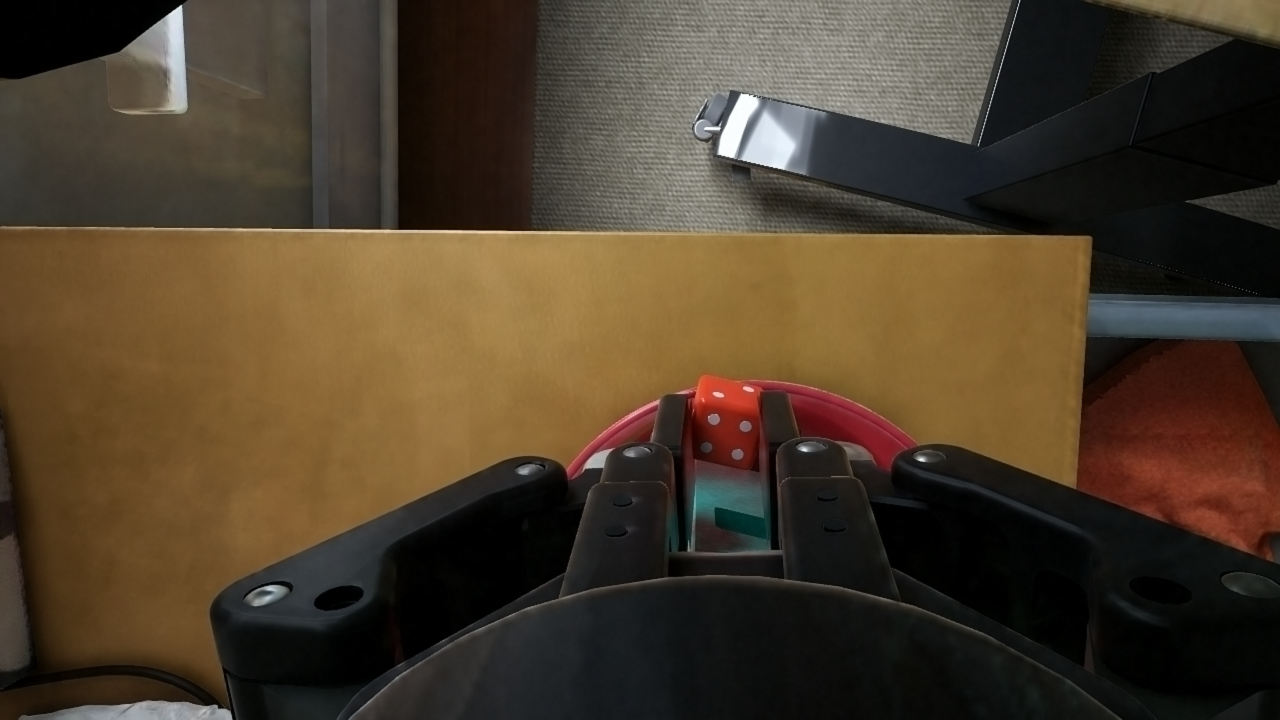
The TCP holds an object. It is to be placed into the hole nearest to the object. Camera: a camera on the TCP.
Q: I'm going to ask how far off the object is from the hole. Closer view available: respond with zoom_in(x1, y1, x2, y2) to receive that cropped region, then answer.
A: zoom_in(550, 280, 840, 570)
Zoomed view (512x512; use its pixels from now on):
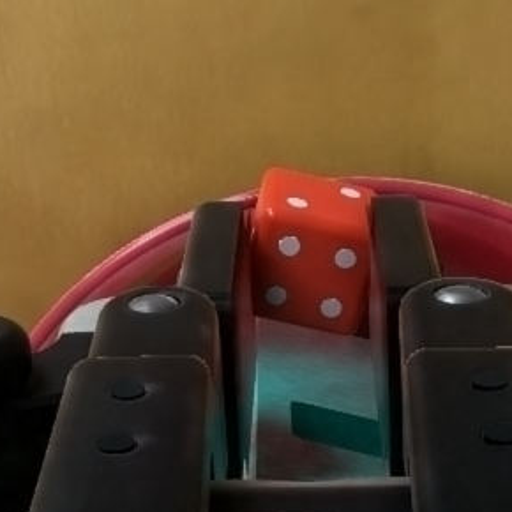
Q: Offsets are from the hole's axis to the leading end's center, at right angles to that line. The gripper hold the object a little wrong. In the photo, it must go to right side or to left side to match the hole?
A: Right side
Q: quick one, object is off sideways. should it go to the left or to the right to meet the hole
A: to the right
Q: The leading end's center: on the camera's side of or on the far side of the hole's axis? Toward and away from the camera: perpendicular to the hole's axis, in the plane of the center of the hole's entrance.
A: camera's side
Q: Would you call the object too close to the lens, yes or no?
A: Yes
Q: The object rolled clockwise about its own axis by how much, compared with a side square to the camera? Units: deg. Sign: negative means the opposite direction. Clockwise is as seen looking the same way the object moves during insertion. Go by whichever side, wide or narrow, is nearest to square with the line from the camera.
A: -7
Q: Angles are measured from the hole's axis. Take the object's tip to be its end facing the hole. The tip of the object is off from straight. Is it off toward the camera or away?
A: away
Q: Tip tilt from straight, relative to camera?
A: 15° away from the camera.
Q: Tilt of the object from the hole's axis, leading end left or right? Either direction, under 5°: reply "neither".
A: neither
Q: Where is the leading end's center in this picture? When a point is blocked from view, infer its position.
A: (295, 302)
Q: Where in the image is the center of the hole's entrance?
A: (353, 432)
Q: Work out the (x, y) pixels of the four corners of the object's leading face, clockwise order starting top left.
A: (240, 263), (350, 288), (354, 343), (236, 316)
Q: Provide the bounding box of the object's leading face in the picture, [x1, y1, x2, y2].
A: [236, 263, 354, 343]
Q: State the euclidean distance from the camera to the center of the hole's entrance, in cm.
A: 19.6 cm
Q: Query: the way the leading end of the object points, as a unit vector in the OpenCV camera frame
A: [-0.20, 0.91, 0.37]
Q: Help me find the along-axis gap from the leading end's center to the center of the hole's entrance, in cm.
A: 1.57
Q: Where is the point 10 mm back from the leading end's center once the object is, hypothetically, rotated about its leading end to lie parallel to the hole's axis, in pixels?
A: (313, 228)
